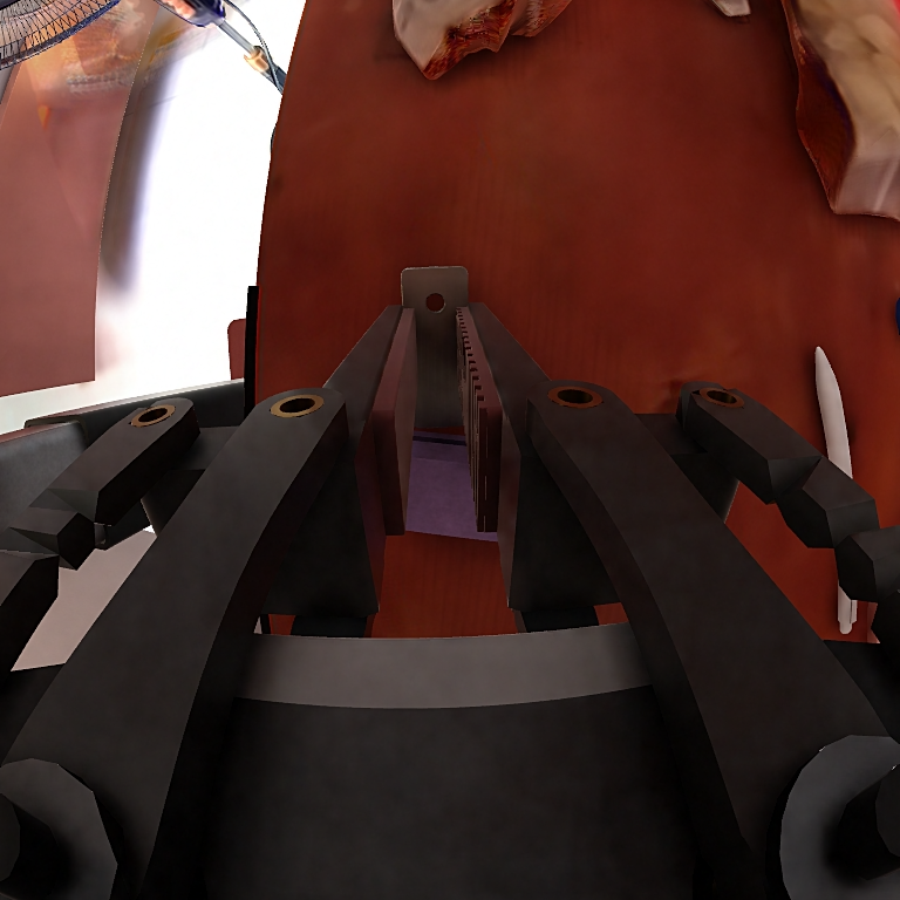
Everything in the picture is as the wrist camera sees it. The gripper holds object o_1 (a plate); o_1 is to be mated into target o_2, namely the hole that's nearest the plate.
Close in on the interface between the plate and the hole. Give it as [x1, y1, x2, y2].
[280, 210, 600, 530]
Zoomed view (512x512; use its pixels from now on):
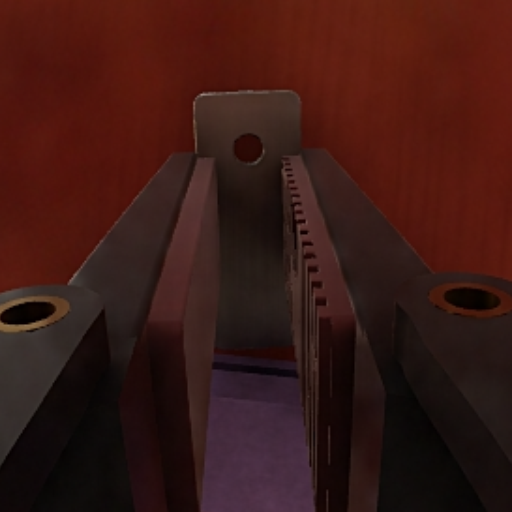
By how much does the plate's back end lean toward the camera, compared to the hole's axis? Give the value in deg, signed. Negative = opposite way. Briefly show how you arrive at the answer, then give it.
Leading end at (255, 347)
30 mm back along its center line: (250, 193)
If it were straight, that would be at (259, 196)
The difference has a component of 3.3 px away from the camera
At about 1.77 px/mm, that's 3.3 / 1.77 = 1.9 mm
Its back end leans asin(1.9 / 30) = 4° that way, so its leading end points toward the camera
=> -4
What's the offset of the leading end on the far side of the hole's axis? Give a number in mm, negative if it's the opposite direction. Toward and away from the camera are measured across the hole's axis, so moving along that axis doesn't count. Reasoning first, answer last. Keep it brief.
Leading end at (255, 347), hole at (258, 370)
Gap along the axis ≈ 1.9 mm
Pushed straight in, it lands at (255, 356)
Its miss has a component of 14.0 px away from the camera
Scale that way ≈ 2.75 px/mm
Offset = 14.0 / 2.75 = 5.1 mm
=> +5.1
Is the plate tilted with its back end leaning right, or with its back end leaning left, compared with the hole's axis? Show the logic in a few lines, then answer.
Leading end at (255, 347)
30 mm back along its center line: (250, 193)
If it were straight, that would be at (259, 196)
The difference has a component of 9.5 px left
At about 5.8 px/mm, that's 9.5 / 5.8 = 1.6 mm
Its back end leans asin(1.6 / 30) = 3° that way, so its leading end points right
=> left
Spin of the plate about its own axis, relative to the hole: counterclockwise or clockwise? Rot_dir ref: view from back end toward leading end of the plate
counterclockwise
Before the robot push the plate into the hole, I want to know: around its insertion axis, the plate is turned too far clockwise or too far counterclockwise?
Too far counterclockwise
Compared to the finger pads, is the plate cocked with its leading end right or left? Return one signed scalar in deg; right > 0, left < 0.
0
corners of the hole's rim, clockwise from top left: (209, 361), (310, 371), (309, 379), (206, 368)
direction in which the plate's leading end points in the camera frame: [0.03, 0.87, 0.49]
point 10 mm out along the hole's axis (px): (259, 322)
